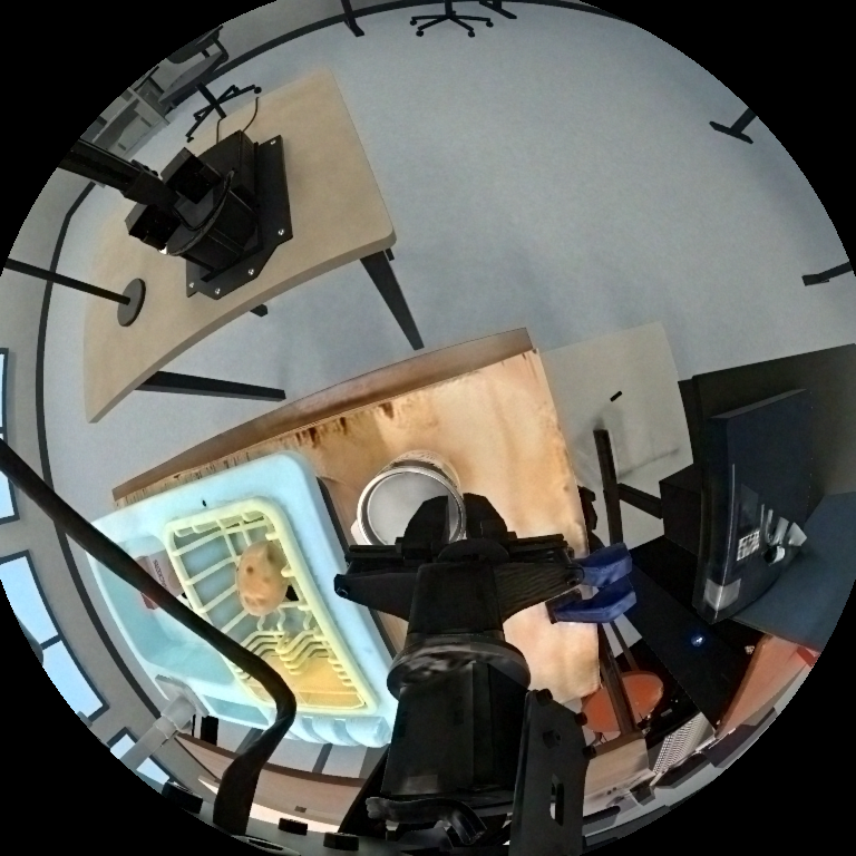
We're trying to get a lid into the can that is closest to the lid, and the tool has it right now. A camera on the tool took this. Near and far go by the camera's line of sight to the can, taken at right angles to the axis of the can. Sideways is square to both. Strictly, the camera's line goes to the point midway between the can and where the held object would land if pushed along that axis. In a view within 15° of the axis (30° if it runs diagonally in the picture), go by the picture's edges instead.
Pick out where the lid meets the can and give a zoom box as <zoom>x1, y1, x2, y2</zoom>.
<zoom>340, 420, 500, 580</zoom>
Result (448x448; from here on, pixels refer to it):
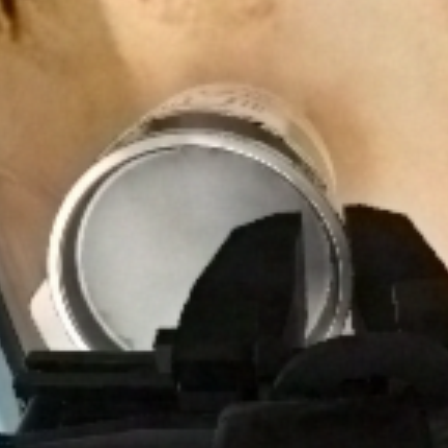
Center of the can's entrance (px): x=203, y=241
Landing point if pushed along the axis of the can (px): x=209, y=248
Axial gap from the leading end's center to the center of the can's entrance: 12 mm
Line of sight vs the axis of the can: 17.7°
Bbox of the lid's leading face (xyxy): [75, 139, 333, 377]
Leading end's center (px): x=202, y=264
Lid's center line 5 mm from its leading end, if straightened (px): x=199, y=272
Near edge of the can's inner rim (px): x=256, y=123
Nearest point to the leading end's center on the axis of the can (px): x=196, y=257
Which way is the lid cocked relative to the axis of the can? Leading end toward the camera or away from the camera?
Toward
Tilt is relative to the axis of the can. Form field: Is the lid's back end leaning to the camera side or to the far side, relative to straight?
The back end leans 4.6° to the far side.
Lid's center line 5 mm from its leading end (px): x=199, y=274
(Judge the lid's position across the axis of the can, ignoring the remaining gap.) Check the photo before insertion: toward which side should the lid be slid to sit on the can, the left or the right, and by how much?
The left, 2 mm
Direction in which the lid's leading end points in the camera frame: [0.08, -0.12, 0.99]
